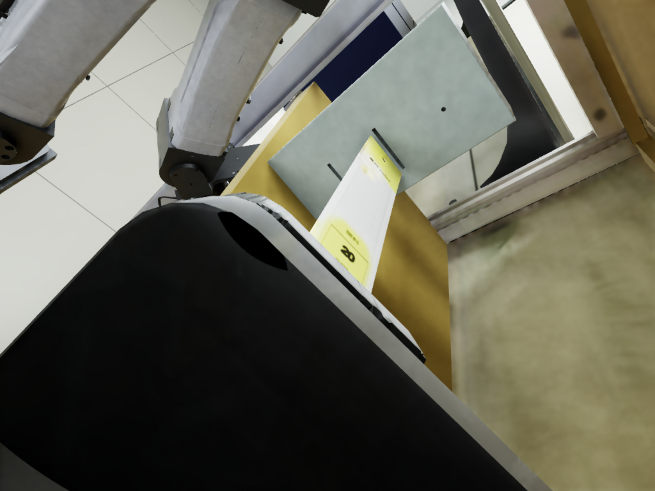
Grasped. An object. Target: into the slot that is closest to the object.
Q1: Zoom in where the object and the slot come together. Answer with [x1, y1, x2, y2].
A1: [290, 70, 470, 250]
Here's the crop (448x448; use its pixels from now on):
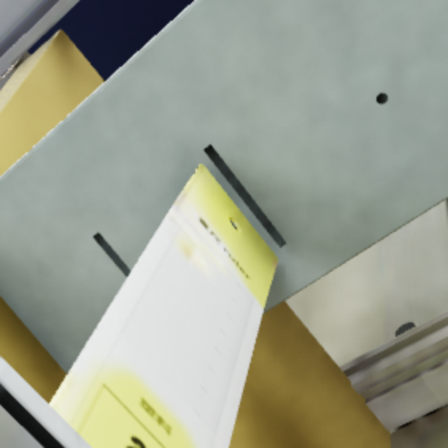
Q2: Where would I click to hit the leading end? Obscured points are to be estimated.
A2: x=239, y=212
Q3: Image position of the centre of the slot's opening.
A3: x=246, y=197
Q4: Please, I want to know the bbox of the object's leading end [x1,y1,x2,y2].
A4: [199, 164, 278, 259]
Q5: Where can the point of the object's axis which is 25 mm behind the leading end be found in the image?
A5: x=228, y=239
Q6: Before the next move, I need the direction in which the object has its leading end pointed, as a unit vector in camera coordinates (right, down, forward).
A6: [0.25, -0.50, 0.83]
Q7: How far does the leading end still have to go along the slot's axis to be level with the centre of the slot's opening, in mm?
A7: 6.0 mm
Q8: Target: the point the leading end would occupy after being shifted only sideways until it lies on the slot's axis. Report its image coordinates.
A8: x=243, y=204
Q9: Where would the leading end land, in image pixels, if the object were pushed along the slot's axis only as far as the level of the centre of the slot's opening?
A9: x=242, y=205
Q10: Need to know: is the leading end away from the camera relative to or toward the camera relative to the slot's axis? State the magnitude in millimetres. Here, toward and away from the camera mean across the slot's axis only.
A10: 2.9 mm away
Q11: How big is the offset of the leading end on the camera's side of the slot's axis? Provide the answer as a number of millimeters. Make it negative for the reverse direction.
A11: -2.9
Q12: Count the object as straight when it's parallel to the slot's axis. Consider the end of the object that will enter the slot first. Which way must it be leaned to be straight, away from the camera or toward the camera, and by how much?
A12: Toward the camera, 4°
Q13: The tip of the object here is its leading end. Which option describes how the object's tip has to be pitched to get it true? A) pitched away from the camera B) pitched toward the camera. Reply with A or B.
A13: B
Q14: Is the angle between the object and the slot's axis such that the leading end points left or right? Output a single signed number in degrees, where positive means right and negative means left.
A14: 0
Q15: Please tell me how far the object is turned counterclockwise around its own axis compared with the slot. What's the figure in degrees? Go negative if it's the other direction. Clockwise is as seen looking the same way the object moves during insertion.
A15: 1
